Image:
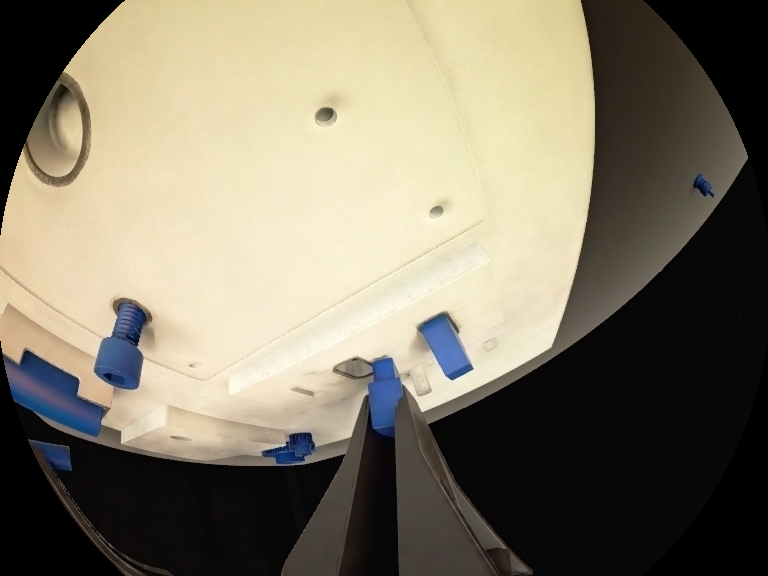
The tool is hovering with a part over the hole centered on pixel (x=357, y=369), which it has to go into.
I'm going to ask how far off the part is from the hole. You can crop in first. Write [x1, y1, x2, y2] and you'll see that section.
[330, 330, 500, 500]
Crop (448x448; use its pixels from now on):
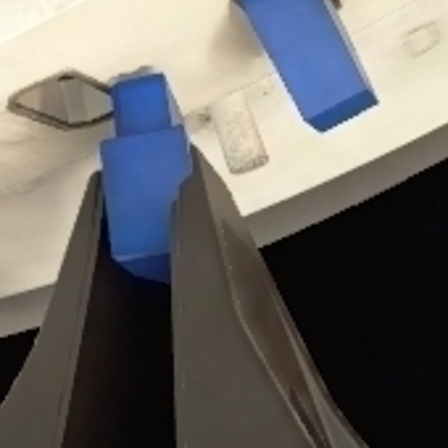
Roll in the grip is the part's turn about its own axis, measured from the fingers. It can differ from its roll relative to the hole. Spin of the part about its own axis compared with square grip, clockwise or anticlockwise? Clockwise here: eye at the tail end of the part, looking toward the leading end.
Clockwise
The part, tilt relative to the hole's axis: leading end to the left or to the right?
Right
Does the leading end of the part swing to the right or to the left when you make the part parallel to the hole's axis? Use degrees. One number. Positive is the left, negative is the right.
7
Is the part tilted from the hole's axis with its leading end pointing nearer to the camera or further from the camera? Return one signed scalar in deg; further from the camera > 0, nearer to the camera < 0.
5
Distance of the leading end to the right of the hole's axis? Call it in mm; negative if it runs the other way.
11
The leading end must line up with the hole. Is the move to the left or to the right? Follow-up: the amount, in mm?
Left, 11 mm
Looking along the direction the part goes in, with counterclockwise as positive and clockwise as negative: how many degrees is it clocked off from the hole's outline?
-16°
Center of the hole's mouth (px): [72, 104]
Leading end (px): [148, 102]
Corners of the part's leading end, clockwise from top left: [107, 83], [163, 71], [184, 118], [134, 129]
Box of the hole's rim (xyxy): [16, 76, 131, 125]
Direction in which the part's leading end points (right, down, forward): [-0.13, -0.72, 0.69]
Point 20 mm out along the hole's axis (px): [103, 228]
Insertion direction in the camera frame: [-0.26, -0.75, 0.61]
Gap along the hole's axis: 3 mm
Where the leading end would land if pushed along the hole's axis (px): [142, 84]
